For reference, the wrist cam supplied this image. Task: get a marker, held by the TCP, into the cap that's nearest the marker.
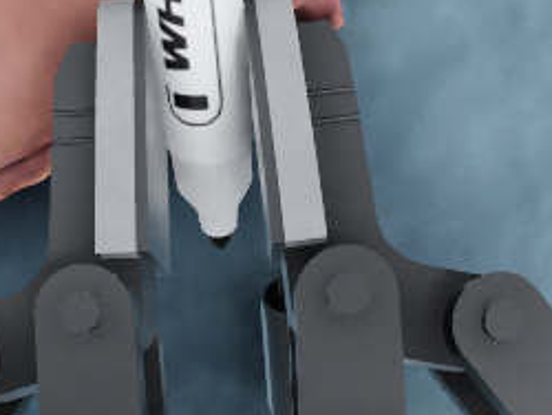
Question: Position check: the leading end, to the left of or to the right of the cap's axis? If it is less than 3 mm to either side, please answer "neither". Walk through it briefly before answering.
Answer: Leading end at (221, 246), cap at (299, 293)
Gap along the axis ≈ 12.2 mm
Pushed straight in, it lands at (227, 298)
Its miss has a component of 71.8 px to the left
Scale that way ≈ 5.26 px/mm
Offset = 71.8 / 5.26 = 13.7 mm
Final answer: Left
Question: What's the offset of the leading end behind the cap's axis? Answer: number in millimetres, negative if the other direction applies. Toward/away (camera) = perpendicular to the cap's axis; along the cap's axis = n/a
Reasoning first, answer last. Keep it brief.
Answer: Leading end at (221, 246), cap at (299, 293)
Gap along the axis ≈ 12.2 mm
Pushed straight in, it lands at (227, 298)
Its miss has a component of 1.8 px away from the viewer
Scale that way ≈ 3.09 px/mm
Offset = 1.8 / 3.09 = 0.6 mm
Final answer: 0.6
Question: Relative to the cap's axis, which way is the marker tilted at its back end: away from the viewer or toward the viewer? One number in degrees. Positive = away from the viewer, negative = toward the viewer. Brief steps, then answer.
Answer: If it were straight, the marker would be seen about 57° from end-on
It's seen about 43° from end-on
Its back end leans 57 - 43 = 14° toward the viewer, so its leading end points away from the viewer
Final answer: -14
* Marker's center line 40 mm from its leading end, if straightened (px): (196, 38)
